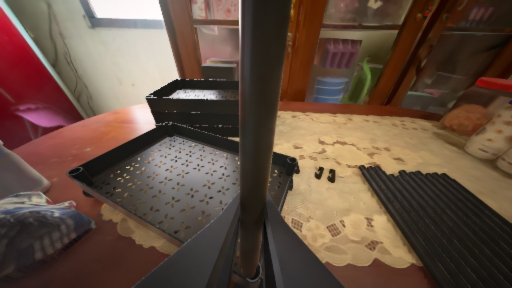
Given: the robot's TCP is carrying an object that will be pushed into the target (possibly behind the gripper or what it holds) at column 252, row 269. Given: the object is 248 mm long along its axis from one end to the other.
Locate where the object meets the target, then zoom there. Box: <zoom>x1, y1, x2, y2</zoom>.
<zoom>200, 188, 300, 288</zoom>
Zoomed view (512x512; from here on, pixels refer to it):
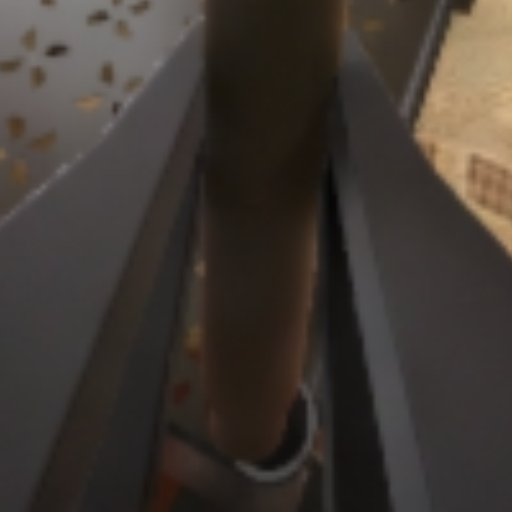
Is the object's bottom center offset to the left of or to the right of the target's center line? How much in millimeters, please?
left, 4 mm
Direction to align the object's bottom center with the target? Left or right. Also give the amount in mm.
right, 4 mm
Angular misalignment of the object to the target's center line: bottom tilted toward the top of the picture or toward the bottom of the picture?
down
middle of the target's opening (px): (268, 418)
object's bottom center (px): (248, 418)
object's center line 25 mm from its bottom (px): (252, 347)
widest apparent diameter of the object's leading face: 91 px
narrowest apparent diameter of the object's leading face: 75 px
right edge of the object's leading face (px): (286, 418)
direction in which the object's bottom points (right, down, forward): [-0.05, 0.87, 0.50]
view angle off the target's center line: 15.1°
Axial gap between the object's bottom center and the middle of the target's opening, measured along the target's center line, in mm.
Unclear at this size: about 0 to 9 mm. A closer look would settle it.
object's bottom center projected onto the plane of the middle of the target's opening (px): (247, 424)
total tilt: 6.1°
